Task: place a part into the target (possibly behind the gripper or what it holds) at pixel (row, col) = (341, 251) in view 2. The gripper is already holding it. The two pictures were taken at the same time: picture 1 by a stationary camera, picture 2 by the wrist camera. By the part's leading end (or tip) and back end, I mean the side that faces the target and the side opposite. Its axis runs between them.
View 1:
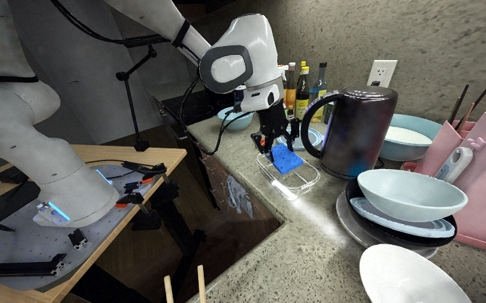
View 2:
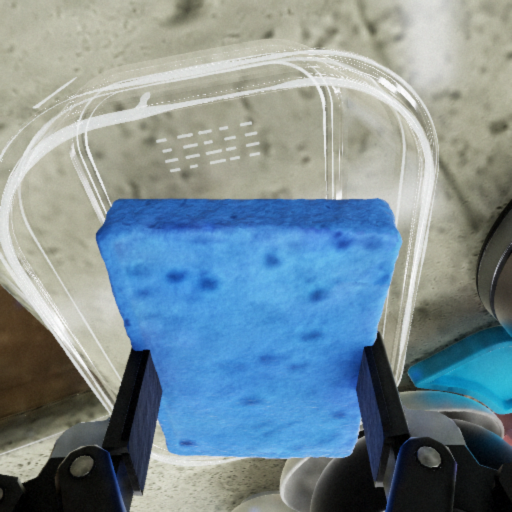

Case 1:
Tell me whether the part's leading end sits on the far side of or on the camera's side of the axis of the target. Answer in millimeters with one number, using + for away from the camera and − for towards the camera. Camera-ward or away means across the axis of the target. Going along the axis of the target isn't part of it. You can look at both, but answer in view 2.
-14.8
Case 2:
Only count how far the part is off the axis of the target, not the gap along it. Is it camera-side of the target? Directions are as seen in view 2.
Yes.
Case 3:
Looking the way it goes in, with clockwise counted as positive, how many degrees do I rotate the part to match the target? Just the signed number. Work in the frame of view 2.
-5
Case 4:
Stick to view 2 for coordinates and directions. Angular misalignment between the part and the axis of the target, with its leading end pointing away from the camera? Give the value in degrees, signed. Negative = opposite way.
2
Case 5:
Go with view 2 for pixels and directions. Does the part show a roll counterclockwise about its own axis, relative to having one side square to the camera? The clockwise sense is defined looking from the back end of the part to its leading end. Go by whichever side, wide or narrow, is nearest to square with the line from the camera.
yes
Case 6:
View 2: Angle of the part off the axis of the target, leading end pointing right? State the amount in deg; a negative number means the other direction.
12
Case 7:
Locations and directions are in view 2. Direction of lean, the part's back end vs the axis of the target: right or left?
left
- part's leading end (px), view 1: (282, 159)
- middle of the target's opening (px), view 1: (284, 164)
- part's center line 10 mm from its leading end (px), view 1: (282, 156)
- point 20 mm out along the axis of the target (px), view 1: (285, 159)
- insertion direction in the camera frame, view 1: [0.11, 0.82, 0.56]
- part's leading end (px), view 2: (256, 337)
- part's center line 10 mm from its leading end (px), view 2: (255, 363)
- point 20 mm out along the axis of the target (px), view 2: (261, 389)
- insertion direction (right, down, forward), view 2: [-0.17, -0.66, 0.73]
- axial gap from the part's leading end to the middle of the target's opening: 9.8 mm
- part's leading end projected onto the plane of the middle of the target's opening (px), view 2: (251, 315)
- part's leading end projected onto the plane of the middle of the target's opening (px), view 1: (282, 161)
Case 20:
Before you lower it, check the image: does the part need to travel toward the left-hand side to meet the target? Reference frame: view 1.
No
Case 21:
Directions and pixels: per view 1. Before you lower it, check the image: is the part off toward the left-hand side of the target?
Yes
